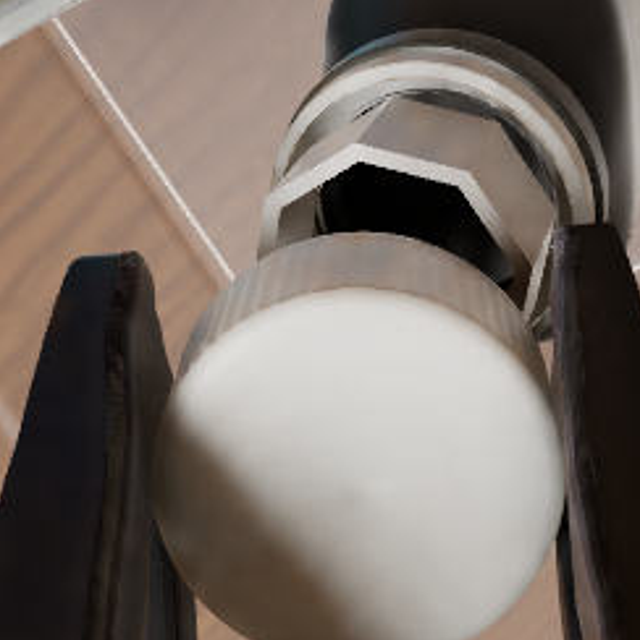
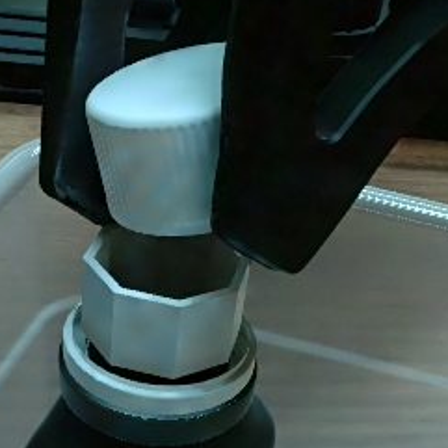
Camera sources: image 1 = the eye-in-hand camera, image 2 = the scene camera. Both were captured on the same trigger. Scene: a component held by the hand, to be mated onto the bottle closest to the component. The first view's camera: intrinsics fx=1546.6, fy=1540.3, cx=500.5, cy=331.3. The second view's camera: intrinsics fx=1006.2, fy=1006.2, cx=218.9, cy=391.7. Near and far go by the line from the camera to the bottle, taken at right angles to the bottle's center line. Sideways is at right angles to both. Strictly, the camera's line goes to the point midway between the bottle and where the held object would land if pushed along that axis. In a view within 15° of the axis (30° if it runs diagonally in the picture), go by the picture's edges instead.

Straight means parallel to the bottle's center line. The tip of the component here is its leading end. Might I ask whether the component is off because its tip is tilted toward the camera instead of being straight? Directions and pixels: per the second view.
Yes
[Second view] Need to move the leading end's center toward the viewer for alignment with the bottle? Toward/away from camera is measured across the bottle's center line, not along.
Yes
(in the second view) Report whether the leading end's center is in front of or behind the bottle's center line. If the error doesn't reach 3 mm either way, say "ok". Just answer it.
Behind
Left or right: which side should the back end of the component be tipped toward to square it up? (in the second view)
Right
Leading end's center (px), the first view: (363, 413)
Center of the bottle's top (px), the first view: (389, 283)
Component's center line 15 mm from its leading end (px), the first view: (361, 485)
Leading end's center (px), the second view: (210, 186)
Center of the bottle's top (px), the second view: (168, 257)
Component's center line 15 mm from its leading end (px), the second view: (189, 83)
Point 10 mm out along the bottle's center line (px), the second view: (174, 195)
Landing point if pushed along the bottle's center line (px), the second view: (204, 242)
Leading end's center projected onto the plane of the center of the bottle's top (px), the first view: (392, 360)
